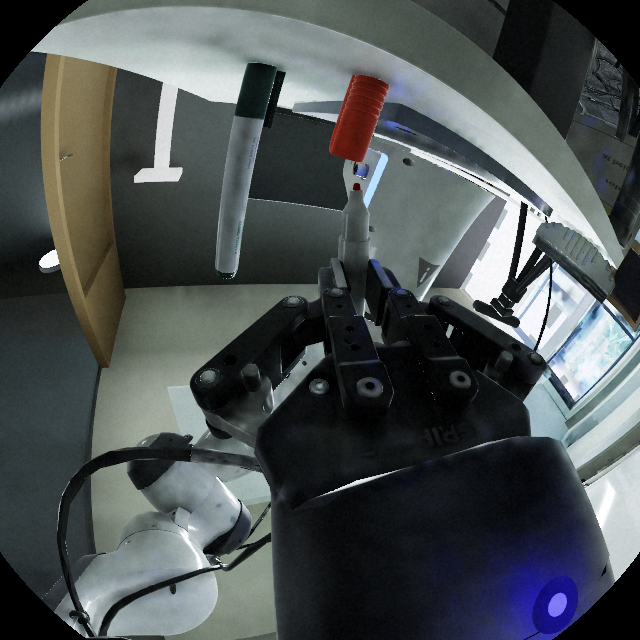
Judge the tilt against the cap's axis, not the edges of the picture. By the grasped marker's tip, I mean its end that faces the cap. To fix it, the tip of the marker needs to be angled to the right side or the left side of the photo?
It needs to be angled to the right side.
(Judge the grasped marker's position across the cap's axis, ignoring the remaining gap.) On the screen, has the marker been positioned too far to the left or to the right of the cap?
It has been positioned too far to the right.
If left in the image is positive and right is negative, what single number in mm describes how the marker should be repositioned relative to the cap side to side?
+8.8 mm
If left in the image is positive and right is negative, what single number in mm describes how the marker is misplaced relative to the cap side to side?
-8.8 mm
